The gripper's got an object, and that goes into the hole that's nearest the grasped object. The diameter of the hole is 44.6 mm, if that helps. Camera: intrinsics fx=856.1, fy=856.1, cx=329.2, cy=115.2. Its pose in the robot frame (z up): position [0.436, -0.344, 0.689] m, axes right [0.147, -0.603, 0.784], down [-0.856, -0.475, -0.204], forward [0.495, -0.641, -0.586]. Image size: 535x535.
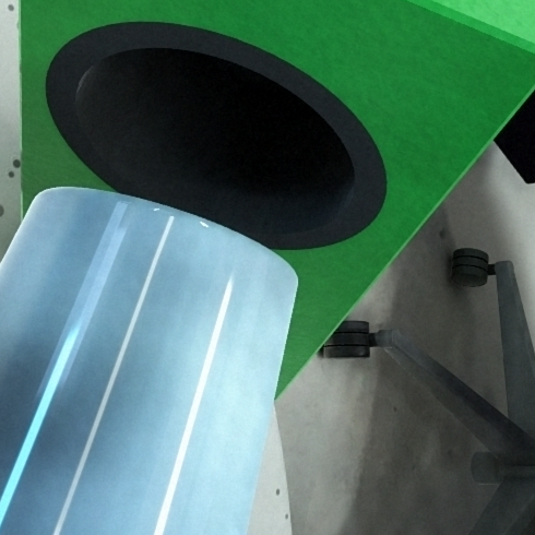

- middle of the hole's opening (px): (213, 151)
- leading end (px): (170, 238)
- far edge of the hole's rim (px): (185, 214)
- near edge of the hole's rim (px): (250, 69)
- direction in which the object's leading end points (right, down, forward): [0.26, -0.89, 0.38]
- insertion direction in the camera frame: [0.26, -0.75, 0.61]
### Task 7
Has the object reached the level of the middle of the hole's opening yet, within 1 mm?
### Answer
no
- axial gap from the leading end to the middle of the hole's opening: 16.4 mm
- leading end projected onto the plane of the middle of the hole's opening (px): (209, 148)
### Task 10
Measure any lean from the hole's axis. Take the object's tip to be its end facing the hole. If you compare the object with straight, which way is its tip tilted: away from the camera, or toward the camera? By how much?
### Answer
Toward the camera, 14 degrees
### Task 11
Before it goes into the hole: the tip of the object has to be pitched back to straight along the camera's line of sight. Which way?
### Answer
Away from the lens
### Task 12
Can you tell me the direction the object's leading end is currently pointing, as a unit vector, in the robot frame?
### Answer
[0.99, 0.02, 0.16]
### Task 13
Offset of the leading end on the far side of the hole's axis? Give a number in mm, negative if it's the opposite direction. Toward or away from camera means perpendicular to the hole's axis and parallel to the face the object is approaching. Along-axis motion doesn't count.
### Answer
-0.6
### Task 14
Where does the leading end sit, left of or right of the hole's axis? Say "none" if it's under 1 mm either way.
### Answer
none
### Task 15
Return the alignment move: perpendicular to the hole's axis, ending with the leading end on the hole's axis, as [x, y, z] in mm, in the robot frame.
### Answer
[-0.2, -0.9, 0.0]
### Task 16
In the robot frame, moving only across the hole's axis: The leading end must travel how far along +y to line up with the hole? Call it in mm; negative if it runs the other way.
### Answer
-0.9
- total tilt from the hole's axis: 15°
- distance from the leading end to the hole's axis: 0.9 mm
